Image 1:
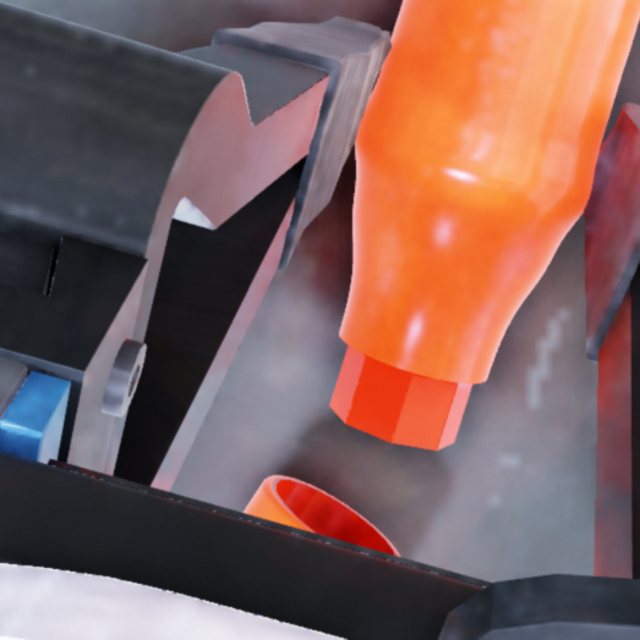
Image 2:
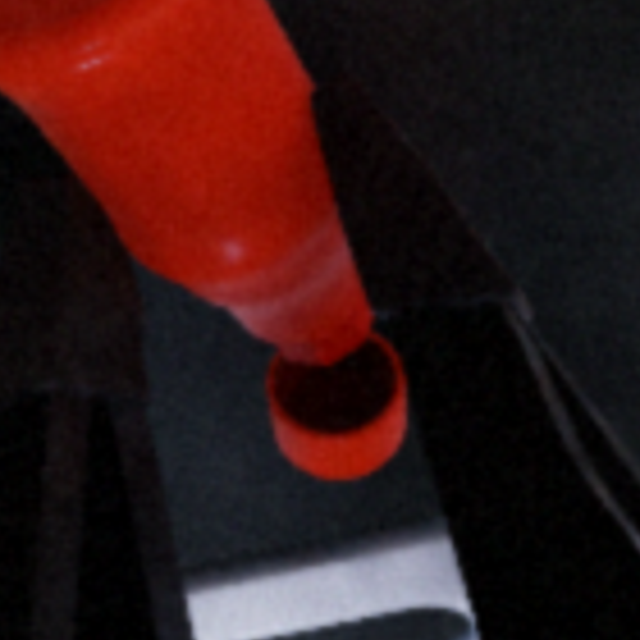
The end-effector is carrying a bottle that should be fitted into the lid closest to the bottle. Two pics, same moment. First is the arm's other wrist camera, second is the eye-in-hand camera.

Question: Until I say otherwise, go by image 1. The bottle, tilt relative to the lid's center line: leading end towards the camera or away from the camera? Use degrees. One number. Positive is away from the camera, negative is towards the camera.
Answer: 5.6

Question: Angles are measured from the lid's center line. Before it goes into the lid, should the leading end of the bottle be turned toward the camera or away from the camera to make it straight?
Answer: toward

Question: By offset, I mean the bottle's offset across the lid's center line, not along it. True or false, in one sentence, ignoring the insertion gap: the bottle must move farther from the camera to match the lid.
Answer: False, it must not move farther from the camera.

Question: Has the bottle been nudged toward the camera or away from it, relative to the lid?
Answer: Away from it

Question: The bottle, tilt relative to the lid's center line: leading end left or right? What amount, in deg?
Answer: Right, 15.5 degrees

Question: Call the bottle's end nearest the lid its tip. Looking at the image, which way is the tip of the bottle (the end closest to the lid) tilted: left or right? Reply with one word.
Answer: right
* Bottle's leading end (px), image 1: x=391, y=424
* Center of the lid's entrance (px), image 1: x=336, y=522
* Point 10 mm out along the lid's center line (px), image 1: x=381, y=453
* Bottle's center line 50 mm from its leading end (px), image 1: x=514, y=33
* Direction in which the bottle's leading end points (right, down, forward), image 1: [-0.30, 0.95, 0.07]
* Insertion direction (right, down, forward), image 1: [-0.55, 0.84, -0.01]
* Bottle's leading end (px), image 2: x=323, y=316
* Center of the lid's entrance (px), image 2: x=334, y=378
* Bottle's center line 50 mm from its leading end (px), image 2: x=167, y=84
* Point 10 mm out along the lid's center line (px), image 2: x=330, y=338
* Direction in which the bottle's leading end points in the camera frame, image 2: [0.37, 0.61, 0.70]
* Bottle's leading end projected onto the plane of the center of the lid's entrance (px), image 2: x=329, y=370
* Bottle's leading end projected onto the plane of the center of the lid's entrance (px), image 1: x=332, y=515
